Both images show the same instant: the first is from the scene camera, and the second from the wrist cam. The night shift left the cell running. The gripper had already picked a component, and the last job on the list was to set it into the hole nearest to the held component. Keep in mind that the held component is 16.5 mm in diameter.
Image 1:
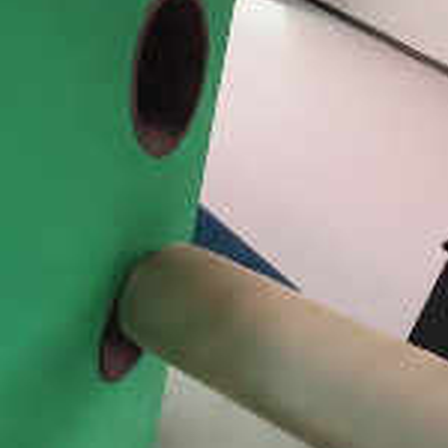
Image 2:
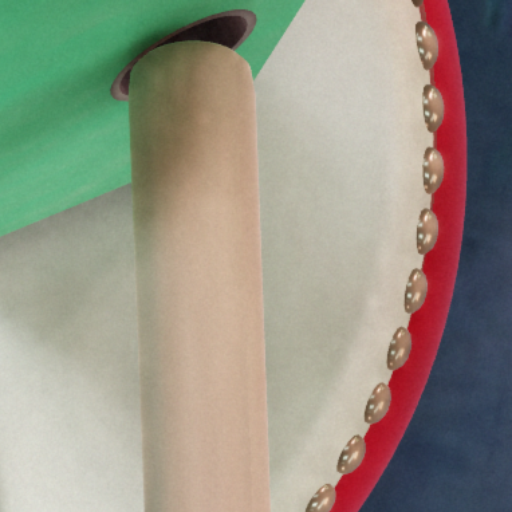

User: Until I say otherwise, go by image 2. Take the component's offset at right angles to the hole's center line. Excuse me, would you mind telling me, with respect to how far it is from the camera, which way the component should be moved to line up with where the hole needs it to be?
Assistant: Farther from the camera

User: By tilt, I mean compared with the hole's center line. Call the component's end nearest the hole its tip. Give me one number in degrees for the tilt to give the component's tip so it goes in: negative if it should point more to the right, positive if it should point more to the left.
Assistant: +21°

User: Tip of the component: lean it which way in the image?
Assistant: Left

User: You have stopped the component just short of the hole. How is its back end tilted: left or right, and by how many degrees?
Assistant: Left, 21°

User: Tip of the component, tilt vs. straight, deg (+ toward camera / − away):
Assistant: -13°
